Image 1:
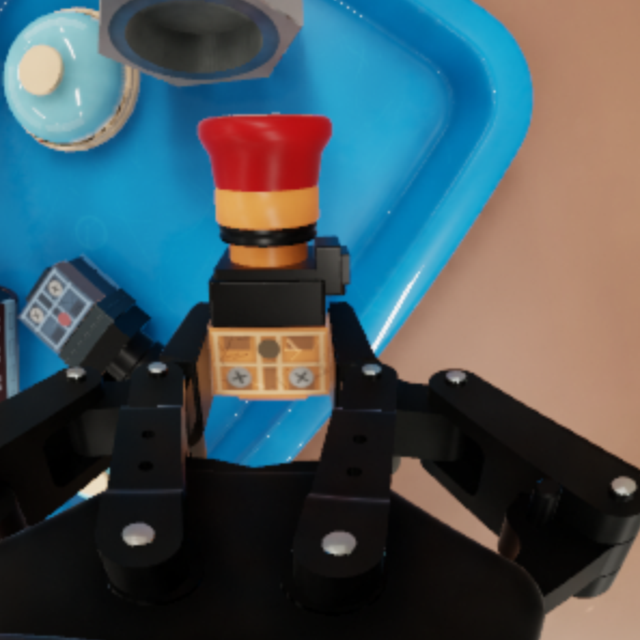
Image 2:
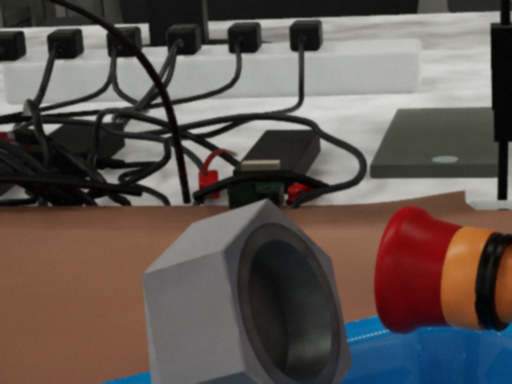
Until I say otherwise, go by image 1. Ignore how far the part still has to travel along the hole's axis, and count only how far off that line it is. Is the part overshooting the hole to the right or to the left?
right
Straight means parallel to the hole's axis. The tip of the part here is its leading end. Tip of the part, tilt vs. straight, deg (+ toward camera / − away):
22°
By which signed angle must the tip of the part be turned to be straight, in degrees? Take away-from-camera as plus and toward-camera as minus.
+22°
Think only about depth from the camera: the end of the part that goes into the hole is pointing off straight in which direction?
Toward the camera
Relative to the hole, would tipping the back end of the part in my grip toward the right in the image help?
No
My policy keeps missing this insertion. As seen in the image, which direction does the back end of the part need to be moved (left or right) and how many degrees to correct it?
Left, 3 degrees
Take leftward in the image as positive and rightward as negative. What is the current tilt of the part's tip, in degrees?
3°
